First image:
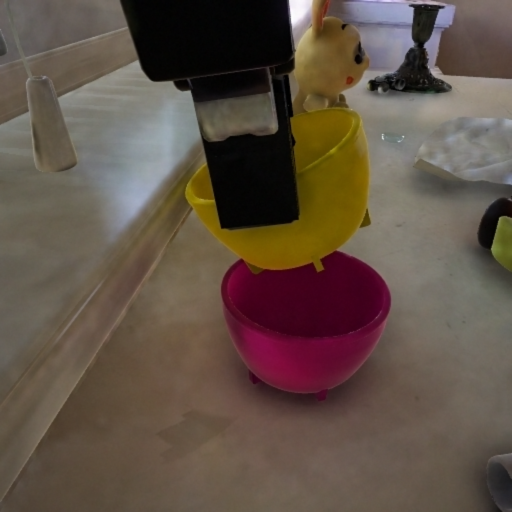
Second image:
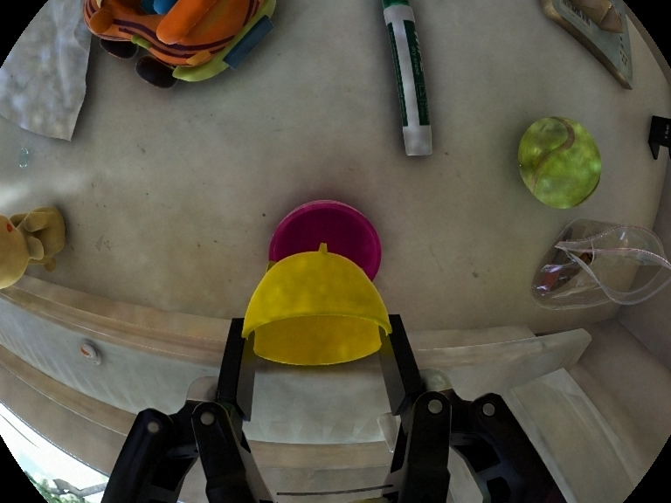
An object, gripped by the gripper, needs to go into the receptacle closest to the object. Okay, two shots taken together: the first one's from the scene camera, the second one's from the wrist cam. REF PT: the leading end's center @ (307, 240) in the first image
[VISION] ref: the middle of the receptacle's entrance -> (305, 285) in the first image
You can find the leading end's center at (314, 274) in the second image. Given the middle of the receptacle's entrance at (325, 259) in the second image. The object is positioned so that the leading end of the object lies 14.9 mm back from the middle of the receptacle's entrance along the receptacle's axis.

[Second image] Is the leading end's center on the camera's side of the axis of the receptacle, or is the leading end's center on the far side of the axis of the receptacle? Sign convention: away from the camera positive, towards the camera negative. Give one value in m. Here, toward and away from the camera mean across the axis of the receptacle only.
-0.0005
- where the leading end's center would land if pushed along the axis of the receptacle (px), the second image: (313, 260)
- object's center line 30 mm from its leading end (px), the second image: (316, 335)

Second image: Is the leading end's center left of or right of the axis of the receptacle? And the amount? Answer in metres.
left, 0.0061 m

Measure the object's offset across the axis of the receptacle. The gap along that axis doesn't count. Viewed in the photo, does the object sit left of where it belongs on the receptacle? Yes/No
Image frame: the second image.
Yes

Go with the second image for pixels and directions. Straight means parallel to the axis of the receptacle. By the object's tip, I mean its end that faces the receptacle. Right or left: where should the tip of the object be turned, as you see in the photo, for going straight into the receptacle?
left
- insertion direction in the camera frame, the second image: [-0.10, -0.41, 0.91]

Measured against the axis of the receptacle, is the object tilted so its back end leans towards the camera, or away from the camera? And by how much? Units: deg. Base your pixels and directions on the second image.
away, 25°

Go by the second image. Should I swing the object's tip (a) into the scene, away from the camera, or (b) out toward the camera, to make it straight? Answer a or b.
a
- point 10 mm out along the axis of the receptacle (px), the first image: (307, 261)
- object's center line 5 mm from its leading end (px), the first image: (302, 228)
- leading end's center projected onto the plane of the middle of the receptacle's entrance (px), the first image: (304, 276)
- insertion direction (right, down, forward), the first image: [-0.03, 0.85, 0.52]
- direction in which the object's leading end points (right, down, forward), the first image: [0.41, 0.79, 0.46]

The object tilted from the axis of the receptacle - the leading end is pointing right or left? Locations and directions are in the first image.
right
